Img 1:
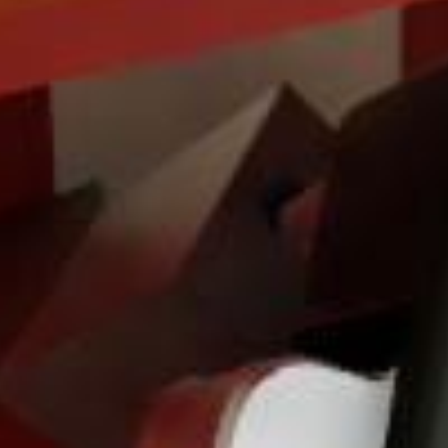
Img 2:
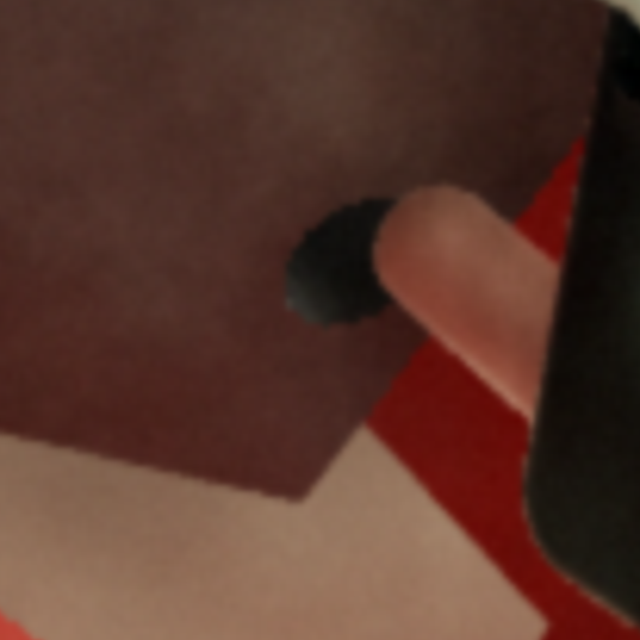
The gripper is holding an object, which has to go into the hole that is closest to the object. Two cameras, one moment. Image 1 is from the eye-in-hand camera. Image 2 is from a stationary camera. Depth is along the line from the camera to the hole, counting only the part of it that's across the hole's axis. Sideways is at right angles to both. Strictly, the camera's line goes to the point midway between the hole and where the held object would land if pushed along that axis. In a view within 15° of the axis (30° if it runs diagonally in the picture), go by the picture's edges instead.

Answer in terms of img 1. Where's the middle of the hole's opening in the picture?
(288, 208)

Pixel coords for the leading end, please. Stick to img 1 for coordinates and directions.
(297, 231)

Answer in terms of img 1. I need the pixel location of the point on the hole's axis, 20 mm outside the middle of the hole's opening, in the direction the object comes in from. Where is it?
(426, 127)

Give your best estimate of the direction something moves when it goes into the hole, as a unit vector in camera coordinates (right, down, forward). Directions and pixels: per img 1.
[-0.67, 0.37, 0.64]

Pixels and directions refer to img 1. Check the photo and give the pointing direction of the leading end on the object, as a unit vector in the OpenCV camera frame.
[-0.55, 0.31, 0.77]

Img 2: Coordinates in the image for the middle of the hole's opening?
(358, 263)

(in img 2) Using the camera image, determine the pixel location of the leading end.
(410, 225)

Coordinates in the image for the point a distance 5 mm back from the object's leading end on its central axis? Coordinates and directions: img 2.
(474, 281)

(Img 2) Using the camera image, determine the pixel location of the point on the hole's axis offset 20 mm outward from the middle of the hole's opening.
(553, 549)

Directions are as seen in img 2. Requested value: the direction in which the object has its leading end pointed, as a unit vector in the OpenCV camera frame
[-0.63, -0.59, 0.51]

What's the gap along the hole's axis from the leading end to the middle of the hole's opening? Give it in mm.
2 mm

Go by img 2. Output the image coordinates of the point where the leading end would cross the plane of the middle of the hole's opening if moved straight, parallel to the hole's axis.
(389, 195)

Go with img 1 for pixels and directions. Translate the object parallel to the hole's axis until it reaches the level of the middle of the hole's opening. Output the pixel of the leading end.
(282, 239)

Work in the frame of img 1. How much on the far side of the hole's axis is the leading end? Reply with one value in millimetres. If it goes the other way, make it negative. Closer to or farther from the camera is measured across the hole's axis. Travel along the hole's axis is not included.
-3

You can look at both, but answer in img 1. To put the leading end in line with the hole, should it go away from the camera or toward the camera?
away

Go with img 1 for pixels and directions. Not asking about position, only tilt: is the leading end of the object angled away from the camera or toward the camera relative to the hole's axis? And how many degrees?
away, 10.7 deg
